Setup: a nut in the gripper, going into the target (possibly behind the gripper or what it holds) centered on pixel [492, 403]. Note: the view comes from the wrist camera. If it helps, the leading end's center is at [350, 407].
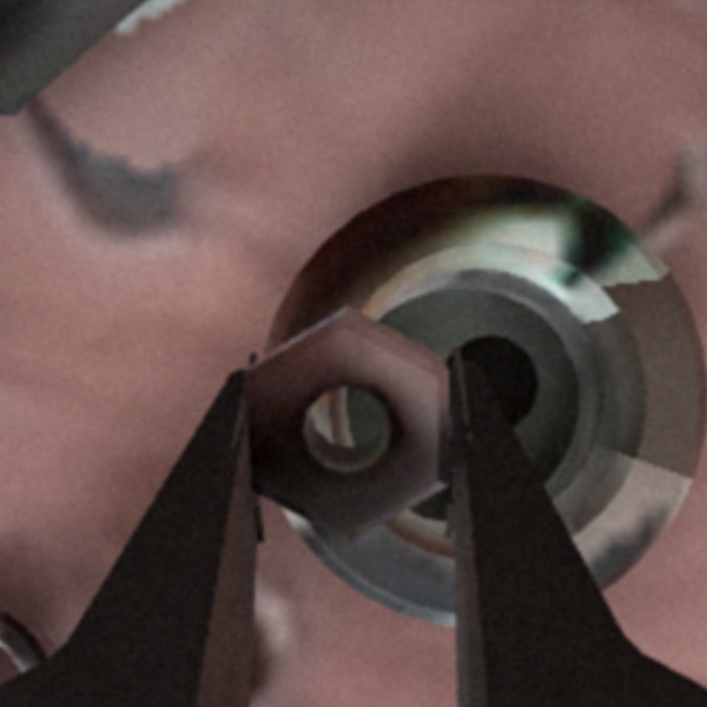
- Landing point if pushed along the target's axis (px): [351, 406]
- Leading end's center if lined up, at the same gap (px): [495, 405]
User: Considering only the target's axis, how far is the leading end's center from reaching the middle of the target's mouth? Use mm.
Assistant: Hard to tell from nearly end-on: about 0 to 11 mm. A look from the side would help.
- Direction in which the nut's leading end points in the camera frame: [0.06, 0.03, 1.00]
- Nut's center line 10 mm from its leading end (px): [346, 432]
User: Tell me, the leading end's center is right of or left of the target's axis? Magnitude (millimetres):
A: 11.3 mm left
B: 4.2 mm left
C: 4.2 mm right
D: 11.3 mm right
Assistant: A
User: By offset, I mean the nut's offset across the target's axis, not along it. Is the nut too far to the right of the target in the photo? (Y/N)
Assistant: N
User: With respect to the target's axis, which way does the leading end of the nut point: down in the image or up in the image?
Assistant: Up
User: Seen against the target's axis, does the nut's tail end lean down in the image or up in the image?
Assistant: Down
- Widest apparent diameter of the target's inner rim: 314 px
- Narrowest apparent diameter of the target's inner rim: 304 px
